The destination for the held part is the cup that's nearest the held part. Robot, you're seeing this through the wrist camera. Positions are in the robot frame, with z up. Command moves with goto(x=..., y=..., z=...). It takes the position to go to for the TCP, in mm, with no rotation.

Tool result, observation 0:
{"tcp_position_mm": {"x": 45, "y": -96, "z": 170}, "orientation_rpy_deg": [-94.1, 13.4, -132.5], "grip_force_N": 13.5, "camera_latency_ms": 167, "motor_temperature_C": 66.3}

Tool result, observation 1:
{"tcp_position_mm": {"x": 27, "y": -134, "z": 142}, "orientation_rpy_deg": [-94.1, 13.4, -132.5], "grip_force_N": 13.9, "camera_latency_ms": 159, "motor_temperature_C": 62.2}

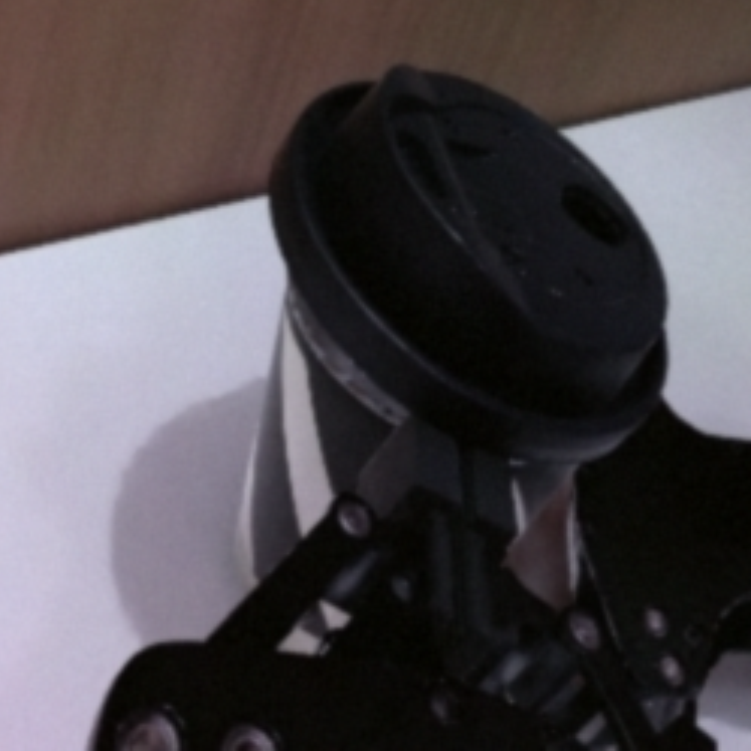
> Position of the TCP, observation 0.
{"x": 45, "y": -96, "z": 170}

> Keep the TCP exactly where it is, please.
goto(x=27, y=-134, z=142)

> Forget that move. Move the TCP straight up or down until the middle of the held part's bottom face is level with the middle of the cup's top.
goto(x=27, y=-134, z=115)

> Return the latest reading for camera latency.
159 ms
